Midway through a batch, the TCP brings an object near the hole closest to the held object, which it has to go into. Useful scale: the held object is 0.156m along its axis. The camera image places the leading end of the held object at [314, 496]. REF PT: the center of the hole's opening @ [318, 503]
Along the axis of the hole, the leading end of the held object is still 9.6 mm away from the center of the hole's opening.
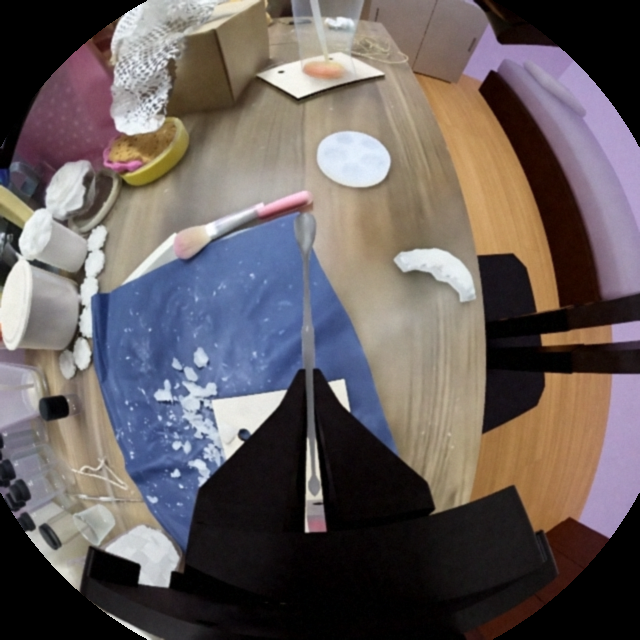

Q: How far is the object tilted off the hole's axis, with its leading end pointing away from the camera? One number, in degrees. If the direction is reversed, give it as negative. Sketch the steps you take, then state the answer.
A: If it were straight, the object would be seen about 36° from end-on
It's seen about 40° from end-on
Its back end leans 40 - 36 = 4° further from the camera, so its leading end points nearer to the camera
Answer: -4
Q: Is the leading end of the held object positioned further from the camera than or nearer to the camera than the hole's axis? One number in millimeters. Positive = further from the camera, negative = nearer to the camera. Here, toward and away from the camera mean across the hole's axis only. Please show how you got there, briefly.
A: Leading end at [314, 496], hole at [318, 503]
Gap along the axis ≈ 9.6 mm
Pushed straight in, it lands at [315, 504]
Its miss has a component of 0.8 px nearer to the camera
Scale that way ≈ 1.19 px/mm
Offset = 0.8 / 1.19 = 0.7 mm
Answer: -0.7
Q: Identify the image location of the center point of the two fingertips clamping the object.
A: [309, 378]
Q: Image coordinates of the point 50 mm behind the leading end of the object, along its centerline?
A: [311, 435]
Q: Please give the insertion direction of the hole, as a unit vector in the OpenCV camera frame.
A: [0.03, 0.97, 0.24]
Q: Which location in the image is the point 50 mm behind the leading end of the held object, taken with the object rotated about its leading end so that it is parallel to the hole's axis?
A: [310, 440]
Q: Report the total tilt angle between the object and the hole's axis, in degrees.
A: 4°
